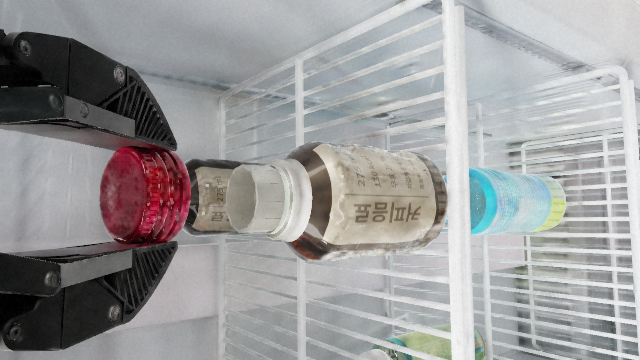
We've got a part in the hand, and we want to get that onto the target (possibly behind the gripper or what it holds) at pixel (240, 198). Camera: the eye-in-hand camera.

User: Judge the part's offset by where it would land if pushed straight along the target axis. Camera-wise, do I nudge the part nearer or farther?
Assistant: farther
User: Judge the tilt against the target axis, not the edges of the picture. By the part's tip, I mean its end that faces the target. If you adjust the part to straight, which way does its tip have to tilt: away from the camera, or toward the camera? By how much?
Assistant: Toward the camera, 14 degrees
